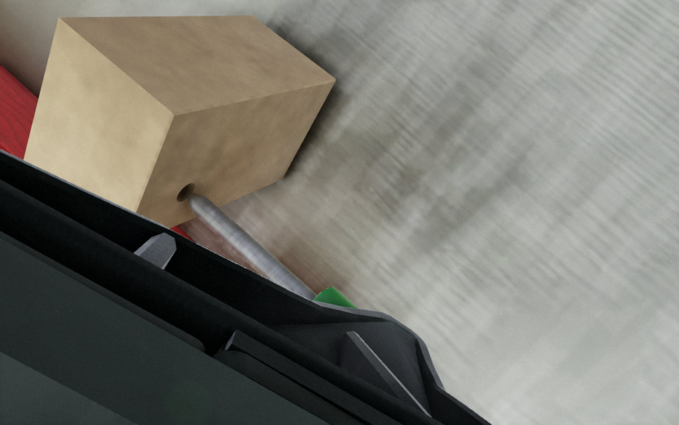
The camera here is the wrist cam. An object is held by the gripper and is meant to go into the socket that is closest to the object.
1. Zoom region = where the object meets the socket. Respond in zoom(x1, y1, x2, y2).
zoom(150, 160, 270, 280)
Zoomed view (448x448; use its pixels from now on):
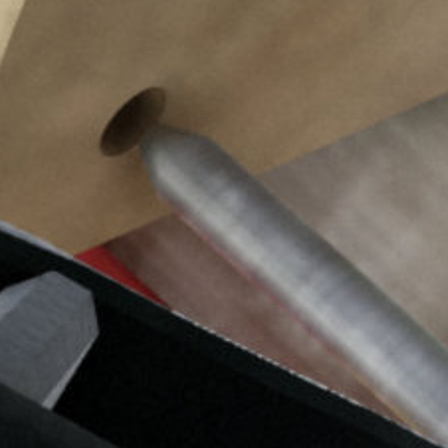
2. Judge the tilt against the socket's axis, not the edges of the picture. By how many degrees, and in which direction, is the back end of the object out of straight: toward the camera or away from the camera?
4°, toward the camera
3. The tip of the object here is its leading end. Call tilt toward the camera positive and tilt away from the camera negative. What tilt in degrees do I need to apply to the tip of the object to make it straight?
+4°
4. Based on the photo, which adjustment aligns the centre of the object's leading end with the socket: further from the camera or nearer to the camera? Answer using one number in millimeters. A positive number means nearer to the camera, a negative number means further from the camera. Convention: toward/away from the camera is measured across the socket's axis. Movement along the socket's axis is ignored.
3
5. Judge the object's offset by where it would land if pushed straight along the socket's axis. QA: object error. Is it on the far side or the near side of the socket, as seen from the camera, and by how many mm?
Far side, 3 mm
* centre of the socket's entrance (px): (133, 121)
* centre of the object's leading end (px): (151, 136)
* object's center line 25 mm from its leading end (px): (379, 342)
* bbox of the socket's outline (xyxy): [99, 86, 166, 156]
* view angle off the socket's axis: 66°
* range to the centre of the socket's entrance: 17.0 cm
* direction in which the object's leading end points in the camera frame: [-0.74, -0.61, 0.28]
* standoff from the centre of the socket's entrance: 0 mm
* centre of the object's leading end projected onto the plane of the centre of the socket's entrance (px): (147, 133)
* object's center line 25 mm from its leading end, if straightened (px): (389, 344)
